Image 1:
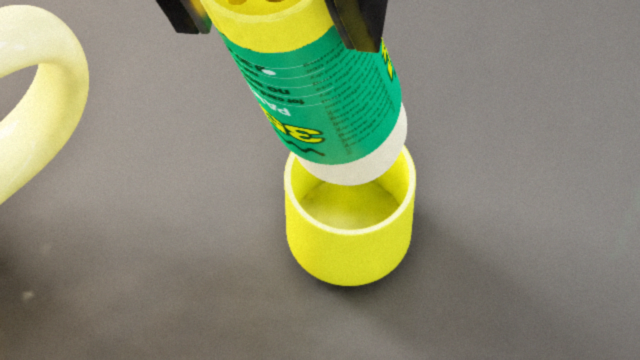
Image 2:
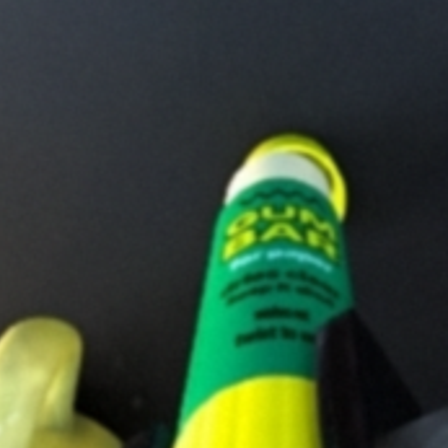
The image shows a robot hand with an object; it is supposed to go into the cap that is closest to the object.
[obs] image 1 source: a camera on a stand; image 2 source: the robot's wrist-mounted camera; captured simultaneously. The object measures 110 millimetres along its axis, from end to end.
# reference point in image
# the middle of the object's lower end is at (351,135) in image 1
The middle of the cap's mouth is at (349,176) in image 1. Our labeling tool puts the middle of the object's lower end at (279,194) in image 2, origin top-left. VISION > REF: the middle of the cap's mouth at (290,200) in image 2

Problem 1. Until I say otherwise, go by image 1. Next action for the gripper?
Swing the object's back end 9° right and 10° to the far side, pivoting on its leading end. Move the object 4.9 mm to the near side. Then push it straight in.
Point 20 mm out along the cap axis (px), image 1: (350,135)
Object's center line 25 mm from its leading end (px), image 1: (334,99)
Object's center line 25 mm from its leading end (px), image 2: (279,240)
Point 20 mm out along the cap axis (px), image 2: (291,216)
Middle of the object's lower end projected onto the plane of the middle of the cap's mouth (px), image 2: (279,187)
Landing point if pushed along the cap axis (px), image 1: (351,158)
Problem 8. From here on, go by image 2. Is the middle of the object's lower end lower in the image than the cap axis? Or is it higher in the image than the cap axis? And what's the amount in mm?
Higher, 3.8 mm
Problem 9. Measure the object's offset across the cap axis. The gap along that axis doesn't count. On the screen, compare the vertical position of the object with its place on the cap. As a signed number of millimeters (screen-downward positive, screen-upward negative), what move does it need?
+3.8 mm
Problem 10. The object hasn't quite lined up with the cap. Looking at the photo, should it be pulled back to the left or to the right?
It should be pulled back to the right.
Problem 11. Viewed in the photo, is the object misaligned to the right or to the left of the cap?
Left
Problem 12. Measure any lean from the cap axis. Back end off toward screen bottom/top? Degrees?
Toward screen bottom, 14°
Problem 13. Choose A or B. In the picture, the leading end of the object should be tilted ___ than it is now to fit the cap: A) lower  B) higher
A
